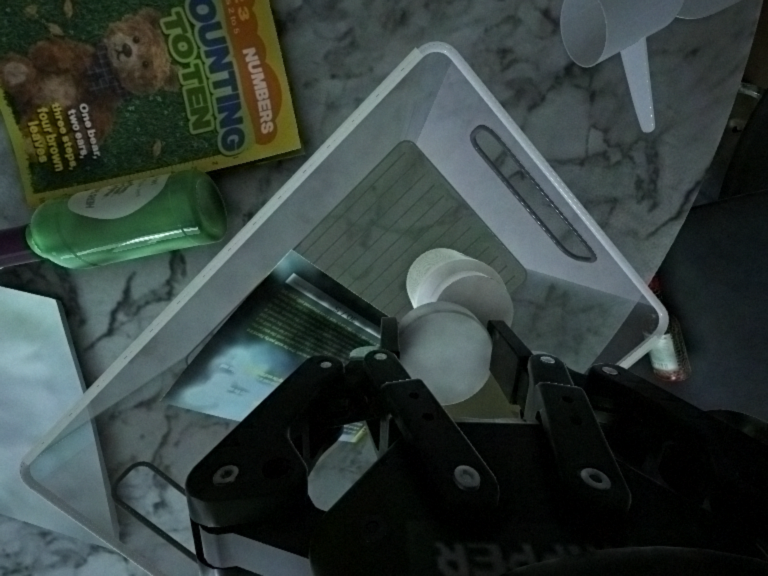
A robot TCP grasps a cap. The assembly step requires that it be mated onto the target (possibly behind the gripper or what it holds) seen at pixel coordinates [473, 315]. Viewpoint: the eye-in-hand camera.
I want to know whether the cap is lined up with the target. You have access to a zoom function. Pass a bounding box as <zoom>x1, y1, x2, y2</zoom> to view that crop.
<zoom>290, 250, 530, 490</zoom>
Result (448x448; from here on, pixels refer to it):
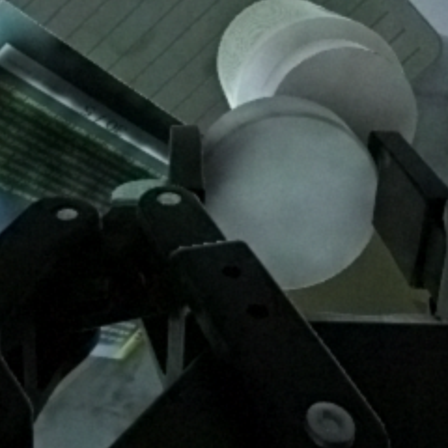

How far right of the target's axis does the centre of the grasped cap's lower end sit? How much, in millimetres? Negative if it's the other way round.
-18.2

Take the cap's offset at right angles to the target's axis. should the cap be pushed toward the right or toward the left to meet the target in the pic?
toward the right

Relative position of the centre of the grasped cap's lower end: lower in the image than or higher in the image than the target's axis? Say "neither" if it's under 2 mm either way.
lower

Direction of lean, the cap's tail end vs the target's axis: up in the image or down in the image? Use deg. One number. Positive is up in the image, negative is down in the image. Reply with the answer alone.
-1

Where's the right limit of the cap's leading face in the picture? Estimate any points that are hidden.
[364, 180]

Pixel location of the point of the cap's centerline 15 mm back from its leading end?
[286, 203]

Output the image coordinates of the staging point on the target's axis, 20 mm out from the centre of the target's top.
[366, 144]

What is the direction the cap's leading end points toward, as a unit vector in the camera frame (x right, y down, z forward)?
[-0.01, -0.22, 0.98]

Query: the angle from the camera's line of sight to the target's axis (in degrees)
22°

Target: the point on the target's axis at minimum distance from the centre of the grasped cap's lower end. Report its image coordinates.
[347, 126]

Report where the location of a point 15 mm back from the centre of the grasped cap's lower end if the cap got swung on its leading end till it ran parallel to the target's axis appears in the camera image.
[287, 202]

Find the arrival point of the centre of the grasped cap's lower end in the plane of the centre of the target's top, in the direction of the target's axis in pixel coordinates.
[273, 174]
